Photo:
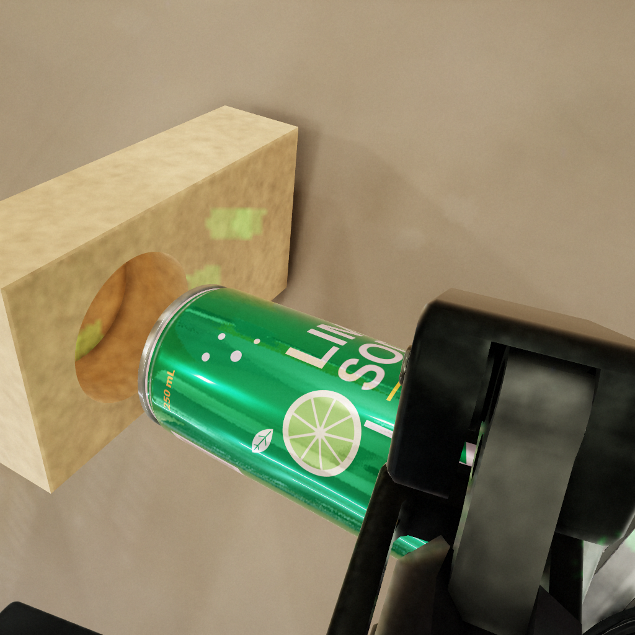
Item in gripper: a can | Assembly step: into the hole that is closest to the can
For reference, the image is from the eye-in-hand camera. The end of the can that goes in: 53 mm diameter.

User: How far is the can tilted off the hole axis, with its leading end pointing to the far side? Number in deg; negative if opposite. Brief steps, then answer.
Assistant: If it were straight, the can would be seen about 61° from end-on
It's seen about 53° from end-on
Its rear end leans 61 - 53 = 8° to the near side, so its leading end points to the far side
Final answer: +8
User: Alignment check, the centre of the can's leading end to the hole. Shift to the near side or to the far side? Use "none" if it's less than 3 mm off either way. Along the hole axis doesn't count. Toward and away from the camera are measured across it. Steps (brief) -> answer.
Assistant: Leading end at (194, 355), hole at (137, 328)
Gap along the axis ≈ 21.5 mm
Pushed straight in, it lands at (144, 332)
Its miss has a component of 8.5 px to the far side
Scale that way ≈ 1.65 px/mm
Offset = 8.5 / 1.65 = 5.2 mm
Final answer: Near side
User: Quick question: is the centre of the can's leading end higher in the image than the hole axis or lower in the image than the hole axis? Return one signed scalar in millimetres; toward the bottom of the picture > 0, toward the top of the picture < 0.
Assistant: +0.1
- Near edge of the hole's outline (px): (89, 306)
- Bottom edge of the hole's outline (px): (99, 403)
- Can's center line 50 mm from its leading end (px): (316, 411)
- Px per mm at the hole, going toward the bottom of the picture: 3.0
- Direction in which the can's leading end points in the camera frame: [-0.82, -0.31, 0.48]
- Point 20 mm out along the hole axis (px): (184, 350)
